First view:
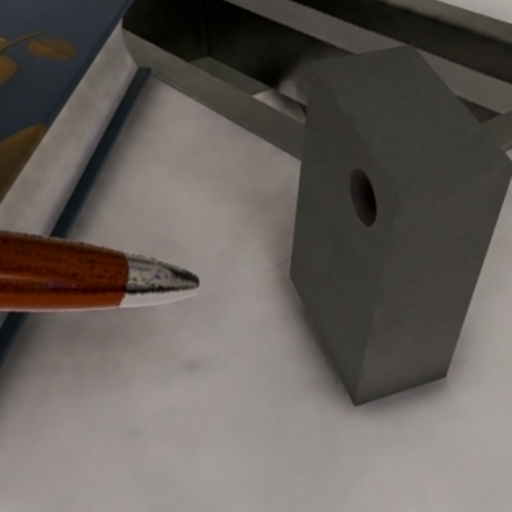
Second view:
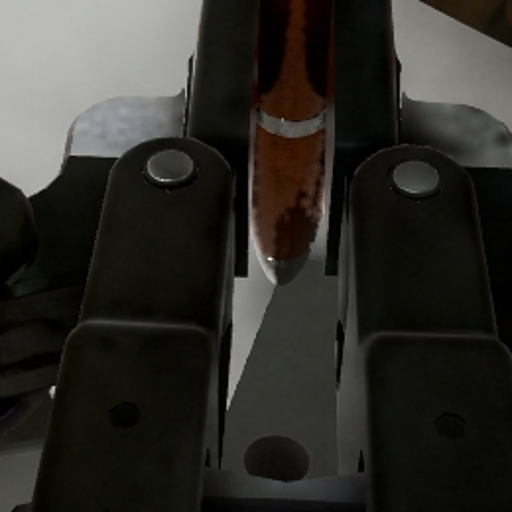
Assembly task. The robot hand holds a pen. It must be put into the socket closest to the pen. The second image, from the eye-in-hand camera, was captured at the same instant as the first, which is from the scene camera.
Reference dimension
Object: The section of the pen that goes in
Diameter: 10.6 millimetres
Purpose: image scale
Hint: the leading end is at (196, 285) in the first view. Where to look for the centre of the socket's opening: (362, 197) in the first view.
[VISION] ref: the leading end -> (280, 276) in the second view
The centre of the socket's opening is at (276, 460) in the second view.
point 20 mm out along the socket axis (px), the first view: (267, 219)
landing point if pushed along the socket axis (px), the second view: (269, 419)
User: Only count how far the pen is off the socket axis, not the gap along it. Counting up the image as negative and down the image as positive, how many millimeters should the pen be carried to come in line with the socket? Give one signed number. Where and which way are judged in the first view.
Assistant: -9 mm
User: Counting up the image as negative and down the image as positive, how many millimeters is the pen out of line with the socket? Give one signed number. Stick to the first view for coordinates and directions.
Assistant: +9 mm
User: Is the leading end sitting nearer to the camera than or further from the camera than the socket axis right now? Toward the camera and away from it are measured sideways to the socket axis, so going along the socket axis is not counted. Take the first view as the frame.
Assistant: further
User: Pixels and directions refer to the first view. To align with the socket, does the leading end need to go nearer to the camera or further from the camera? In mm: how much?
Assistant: 5 mm nearer
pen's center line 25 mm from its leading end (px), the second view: (286, 203)
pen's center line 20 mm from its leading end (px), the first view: (91, 277)
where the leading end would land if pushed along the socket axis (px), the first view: (364, 242)
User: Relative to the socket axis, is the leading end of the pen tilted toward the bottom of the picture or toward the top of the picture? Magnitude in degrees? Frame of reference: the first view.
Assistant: 17° down
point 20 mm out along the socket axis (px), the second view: (283, 381)
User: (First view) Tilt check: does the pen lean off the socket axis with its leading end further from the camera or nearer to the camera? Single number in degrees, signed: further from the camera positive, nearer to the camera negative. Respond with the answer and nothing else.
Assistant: 14
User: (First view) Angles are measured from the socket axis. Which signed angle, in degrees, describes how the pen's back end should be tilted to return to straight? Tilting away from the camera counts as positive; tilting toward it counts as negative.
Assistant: +14°
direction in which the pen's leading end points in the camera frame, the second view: [-0.02, 0.55, 0.83]
